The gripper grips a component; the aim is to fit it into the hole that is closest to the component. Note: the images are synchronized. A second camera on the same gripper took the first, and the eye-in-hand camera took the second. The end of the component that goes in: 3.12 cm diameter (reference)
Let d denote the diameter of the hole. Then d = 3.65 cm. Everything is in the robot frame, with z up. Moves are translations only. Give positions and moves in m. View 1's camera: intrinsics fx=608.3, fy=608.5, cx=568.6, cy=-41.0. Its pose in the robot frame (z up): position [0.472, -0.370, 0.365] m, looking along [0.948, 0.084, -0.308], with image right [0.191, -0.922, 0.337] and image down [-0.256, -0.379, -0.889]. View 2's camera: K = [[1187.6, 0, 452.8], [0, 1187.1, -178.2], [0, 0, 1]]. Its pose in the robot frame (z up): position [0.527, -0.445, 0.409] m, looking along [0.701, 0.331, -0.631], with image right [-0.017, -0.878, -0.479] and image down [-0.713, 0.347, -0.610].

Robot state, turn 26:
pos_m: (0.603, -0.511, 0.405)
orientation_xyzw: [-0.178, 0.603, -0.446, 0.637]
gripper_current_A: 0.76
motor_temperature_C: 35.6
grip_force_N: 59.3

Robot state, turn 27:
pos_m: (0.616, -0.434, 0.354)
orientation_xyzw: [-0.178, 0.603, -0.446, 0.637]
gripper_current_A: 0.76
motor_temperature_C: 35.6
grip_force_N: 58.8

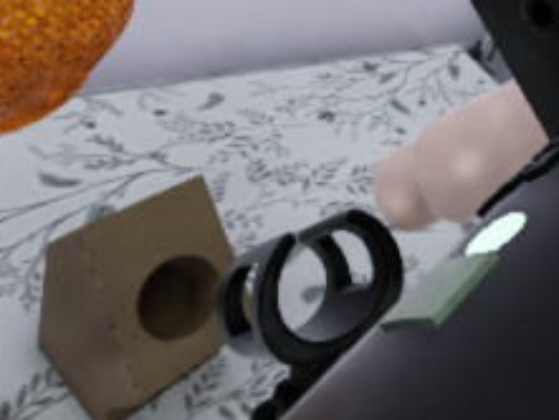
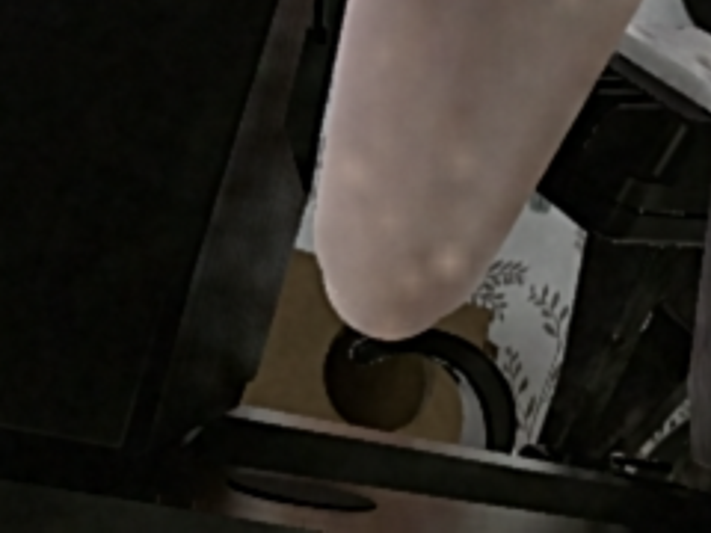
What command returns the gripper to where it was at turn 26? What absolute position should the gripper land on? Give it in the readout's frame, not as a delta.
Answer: (0.603, -0.511, 0.405)

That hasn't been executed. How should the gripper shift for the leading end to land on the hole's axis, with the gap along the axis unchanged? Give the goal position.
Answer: (0.625, -0.449, 0.345)

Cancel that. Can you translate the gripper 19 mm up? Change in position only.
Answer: (0.000, 0.000, 0.019)

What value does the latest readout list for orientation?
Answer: [-0.178, 0.603, -0.446, 0.637]
